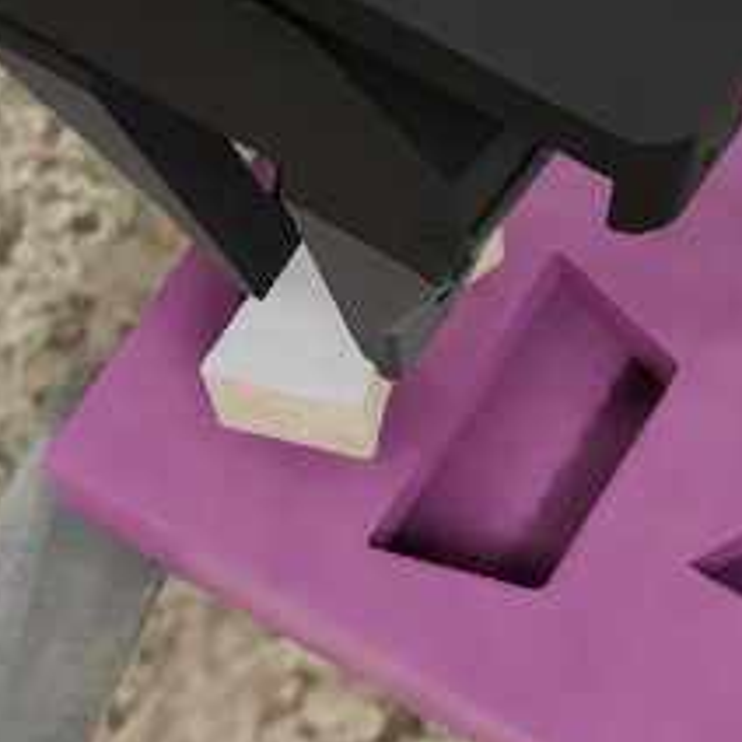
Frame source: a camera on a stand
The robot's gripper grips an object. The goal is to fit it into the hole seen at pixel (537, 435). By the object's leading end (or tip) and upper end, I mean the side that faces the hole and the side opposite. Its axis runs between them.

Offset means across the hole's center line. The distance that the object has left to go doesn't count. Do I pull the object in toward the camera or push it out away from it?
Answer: Pull it in toward the camera, 18.1 mm.

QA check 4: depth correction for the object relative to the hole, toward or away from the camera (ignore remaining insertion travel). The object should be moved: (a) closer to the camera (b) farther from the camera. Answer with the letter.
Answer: a

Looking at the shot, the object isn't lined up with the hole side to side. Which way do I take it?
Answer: Right

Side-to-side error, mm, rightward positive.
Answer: -21.3 mm
